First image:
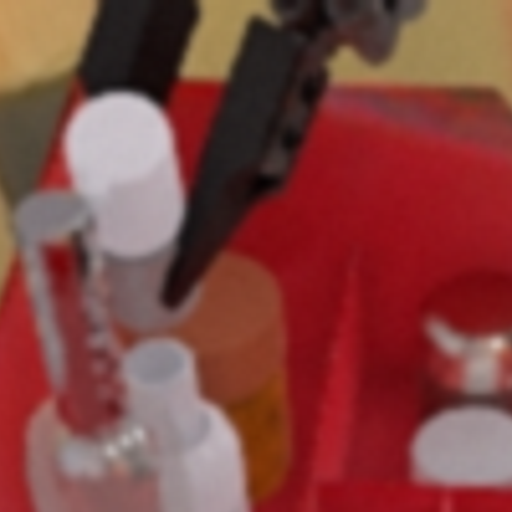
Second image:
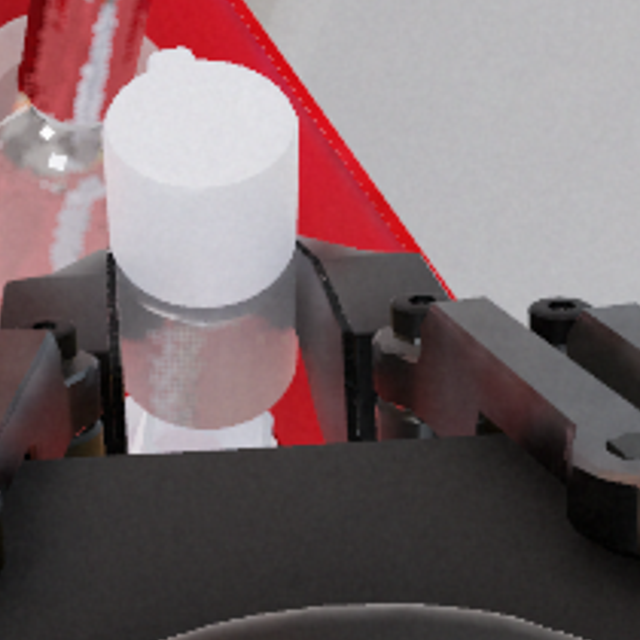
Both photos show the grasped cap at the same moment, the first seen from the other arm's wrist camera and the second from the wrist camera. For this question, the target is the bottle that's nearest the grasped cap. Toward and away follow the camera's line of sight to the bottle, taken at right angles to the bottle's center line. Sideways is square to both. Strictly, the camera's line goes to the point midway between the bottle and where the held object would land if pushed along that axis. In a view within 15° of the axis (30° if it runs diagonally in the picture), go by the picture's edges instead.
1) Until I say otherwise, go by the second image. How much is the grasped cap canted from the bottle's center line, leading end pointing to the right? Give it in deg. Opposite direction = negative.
14
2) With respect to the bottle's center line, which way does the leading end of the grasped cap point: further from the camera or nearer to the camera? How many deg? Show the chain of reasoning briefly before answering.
Leading end at (205, 359)
30 mm back along its center line: (202, 205)
If it were straight, that would be at (245, 250)
The difference has a component of 31.8 px further from the camera
At about 6.77 px/mm, that's 31.8 / 6.77 = 4.7 mm
Its rear end leans asin(4.7 / 30) = 9° that way, so its leading end points nearer to the camera
So: Nearer, 9 degrees
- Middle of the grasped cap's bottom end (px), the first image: (152, 290)
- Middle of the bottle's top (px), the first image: (155, 363)
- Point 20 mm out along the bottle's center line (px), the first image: (142, 288)
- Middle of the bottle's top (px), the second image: (208, 430)
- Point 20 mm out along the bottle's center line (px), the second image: (232, 369)
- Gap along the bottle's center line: 21.2 mm
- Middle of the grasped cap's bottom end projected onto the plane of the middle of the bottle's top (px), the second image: (182, 423)
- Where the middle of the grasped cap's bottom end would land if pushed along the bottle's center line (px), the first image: (165, 370)
